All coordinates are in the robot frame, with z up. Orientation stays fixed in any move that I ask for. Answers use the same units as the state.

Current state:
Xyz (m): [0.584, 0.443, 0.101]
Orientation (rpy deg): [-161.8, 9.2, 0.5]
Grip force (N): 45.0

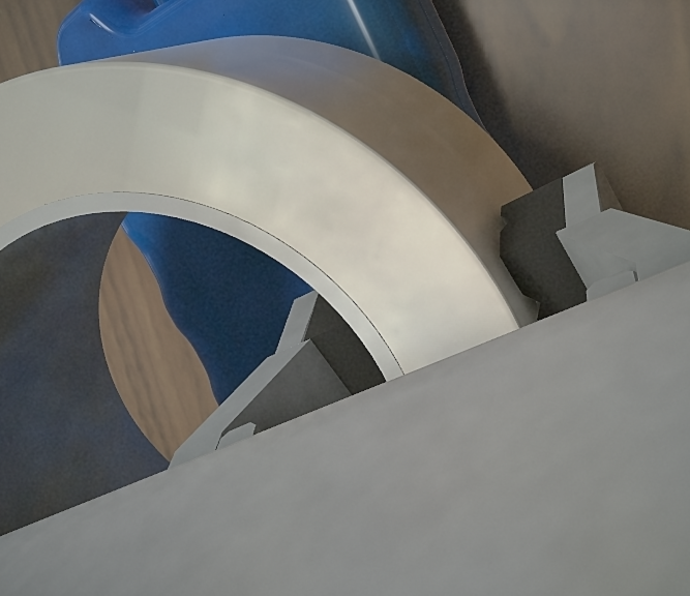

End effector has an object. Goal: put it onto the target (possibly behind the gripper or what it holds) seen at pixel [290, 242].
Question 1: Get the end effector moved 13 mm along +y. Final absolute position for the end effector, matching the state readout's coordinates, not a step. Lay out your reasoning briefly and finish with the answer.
Now at [0.584, 0.443, 0.101]
Move by [0.000, 0.013, 0.000]
x: 0.584 + 0.000 = 0.584
y: 0.443 + 0.013 = 0.456
z: 0.101 + 0.000 = 0.101
=> [0.584, 0.456, 0.101]
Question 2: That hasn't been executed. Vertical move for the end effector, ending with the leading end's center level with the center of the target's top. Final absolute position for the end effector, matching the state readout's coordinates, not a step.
[0.584, 0.443, 0.079]
